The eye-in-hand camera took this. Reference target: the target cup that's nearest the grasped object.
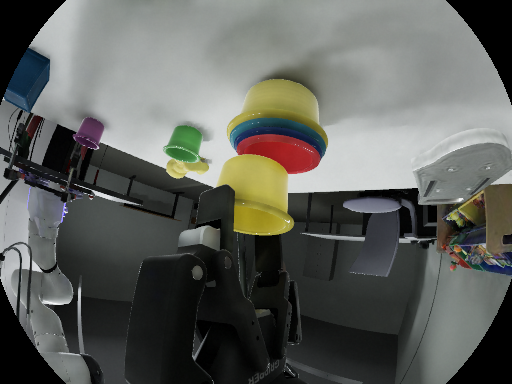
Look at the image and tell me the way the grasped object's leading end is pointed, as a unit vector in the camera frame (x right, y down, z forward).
[0.15, -0.87, 0.46]

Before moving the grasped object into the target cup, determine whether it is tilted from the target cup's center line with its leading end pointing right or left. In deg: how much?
0°

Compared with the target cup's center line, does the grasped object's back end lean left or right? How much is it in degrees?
0°

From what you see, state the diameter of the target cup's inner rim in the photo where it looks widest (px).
70

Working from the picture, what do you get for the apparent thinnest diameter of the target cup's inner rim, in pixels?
29

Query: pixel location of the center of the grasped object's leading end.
[255, 173]

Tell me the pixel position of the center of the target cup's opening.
[277, 159]

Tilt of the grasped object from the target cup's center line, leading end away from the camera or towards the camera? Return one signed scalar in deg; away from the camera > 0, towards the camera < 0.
14

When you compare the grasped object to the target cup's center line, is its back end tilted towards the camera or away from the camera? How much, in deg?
14° towards

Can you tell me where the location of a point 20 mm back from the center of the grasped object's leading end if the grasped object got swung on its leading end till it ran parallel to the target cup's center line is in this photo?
[251, 198]

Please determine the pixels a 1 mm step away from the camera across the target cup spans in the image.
0.5

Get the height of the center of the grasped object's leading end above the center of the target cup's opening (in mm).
15.2

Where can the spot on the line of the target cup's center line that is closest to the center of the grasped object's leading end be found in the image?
[275, 177]
